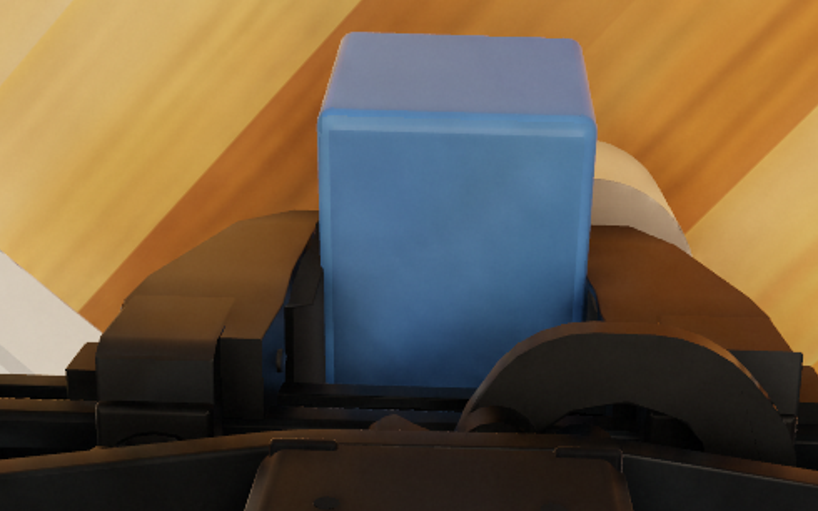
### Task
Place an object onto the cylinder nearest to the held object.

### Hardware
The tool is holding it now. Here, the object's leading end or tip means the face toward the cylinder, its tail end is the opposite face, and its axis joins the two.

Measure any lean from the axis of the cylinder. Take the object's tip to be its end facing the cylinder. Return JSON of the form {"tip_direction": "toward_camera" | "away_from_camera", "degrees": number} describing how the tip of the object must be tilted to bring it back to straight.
{"tip_direction": "away_from_camera", "degrees": 9.6}
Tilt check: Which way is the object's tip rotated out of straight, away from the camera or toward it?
The tip is rotated 9.6° toward the camera.
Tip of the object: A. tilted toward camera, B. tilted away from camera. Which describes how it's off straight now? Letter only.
A
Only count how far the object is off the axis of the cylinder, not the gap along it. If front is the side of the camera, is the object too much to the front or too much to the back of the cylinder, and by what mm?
Too much to the front, 6 mm.
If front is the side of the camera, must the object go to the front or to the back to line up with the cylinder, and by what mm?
To the back, 6 mm.
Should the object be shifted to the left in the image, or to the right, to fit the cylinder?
It should be shifted to the right.
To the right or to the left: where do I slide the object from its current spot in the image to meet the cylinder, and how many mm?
To the right, 17 mm
